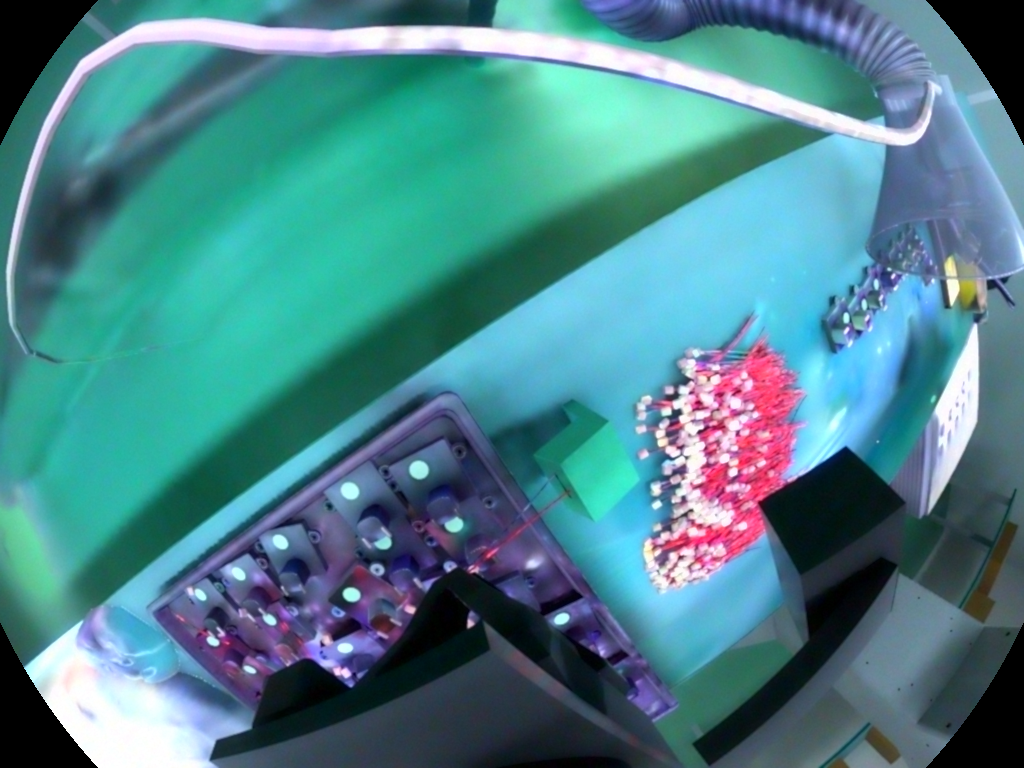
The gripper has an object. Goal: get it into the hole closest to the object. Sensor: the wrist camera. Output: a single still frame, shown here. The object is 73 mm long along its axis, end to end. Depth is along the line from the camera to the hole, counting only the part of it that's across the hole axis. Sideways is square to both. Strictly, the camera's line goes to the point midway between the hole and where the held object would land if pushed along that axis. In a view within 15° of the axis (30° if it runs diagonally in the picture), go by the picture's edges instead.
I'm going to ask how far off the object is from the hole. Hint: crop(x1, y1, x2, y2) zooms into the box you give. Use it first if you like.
crop(450, 420, 580, 550)
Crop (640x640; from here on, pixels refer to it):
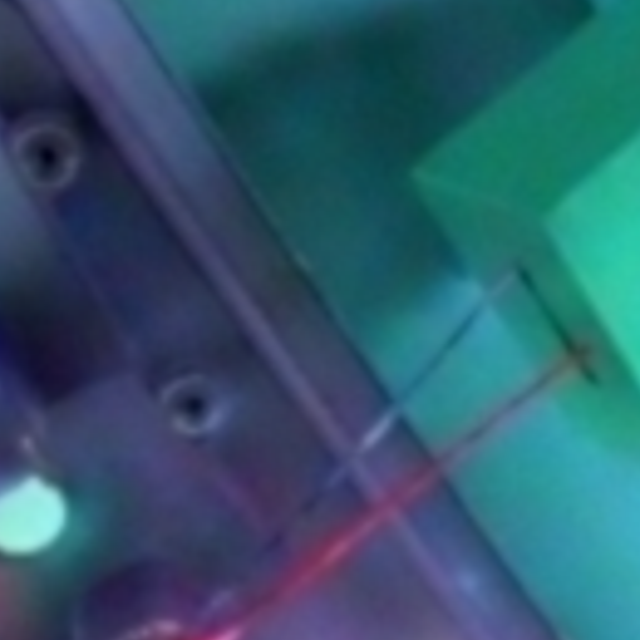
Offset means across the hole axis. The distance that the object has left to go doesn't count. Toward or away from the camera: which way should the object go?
Away from the camera
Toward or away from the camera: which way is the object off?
Toward the camera
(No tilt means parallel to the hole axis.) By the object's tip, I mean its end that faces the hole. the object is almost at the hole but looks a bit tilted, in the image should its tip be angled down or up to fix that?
its tip should be angled down.
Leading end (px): [558, 301]
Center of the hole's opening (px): [557, 327]
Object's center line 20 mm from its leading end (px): [395, 456]
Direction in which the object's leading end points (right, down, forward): [0.73, -0.59, 0.35]
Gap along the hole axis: 0.7 mm
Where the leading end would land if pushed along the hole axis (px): [564, 296]
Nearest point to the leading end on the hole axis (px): [552, 332]
